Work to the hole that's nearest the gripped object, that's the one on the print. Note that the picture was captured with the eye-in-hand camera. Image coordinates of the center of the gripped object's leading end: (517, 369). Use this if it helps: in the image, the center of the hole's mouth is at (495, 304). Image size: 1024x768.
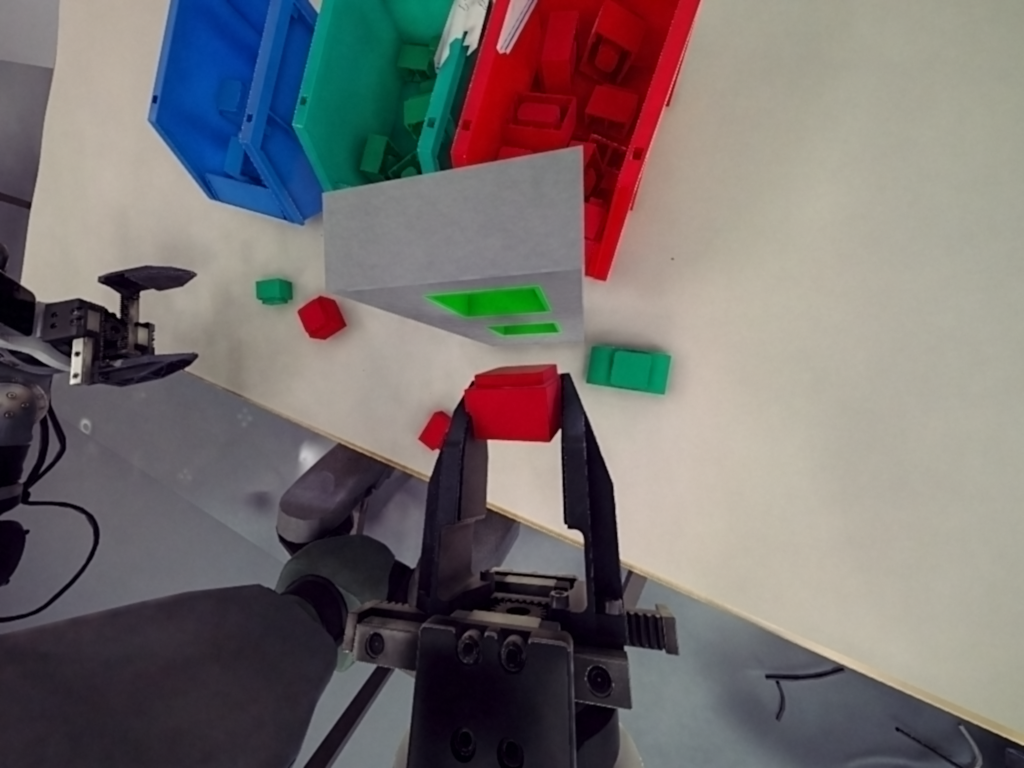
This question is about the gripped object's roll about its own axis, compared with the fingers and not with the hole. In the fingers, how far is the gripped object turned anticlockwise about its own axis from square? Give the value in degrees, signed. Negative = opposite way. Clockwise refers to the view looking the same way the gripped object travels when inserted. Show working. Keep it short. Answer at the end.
Across its leading end, its midline runs from (486, 370) to (550, 367)
Square in the fingers, that would run from (484, 371) to (551, 366)
So it's rolled about 9° anticlockwise
=> +9
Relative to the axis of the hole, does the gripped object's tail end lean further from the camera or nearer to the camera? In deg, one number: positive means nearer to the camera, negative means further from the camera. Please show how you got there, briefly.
If it were straight, the gripped object would be seen about 88° from end-on
It's seen about 96° from end-on
Its tail end leans 96 - 88 = 8° further from the camera, so its leading end points nearer to the camera
=> -8
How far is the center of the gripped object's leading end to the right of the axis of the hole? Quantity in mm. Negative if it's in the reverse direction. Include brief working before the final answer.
Leading end at (517, 369), hole at (495, 304)
Gap along the axis ≈ 25.3 mm
Pushed straight in, it lands at (515, 302)
Its miss has a component of 21.0 px to the right
Scale that way ≈ 2.59 px/mm
Offset = 21.0 / 2.59 = 8.1 mm
=> +8.1
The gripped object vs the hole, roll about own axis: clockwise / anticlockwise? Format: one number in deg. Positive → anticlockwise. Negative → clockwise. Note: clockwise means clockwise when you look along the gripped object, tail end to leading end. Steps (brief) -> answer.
Across its leading end, its midline runs from (486, 370) to (550, 367)
Matched to the hole, that would run from (484, 371) to (551, 366)
So it's rolled about 10° anticlockwise
=> +10
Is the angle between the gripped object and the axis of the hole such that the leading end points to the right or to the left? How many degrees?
Left, 5°
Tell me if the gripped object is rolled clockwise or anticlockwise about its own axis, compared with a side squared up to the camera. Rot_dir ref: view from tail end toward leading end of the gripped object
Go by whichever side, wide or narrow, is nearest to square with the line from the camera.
Anticlockwise
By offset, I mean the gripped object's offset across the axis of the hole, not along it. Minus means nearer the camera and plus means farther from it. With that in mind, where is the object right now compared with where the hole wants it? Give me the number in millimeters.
-2.8 mm
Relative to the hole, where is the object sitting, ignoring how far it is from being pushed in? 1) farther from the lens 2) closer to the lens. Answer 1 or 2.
2
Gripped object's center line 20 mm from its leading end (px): (521, 419)
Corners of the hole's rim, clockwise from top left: (430, 296), (533, 288), (546, 311), (468, 316)
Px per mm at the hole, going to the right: 2.6
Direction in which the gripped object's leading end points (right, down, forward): [-0.10, -0.98, -0.16]
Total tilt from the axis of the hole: 9°
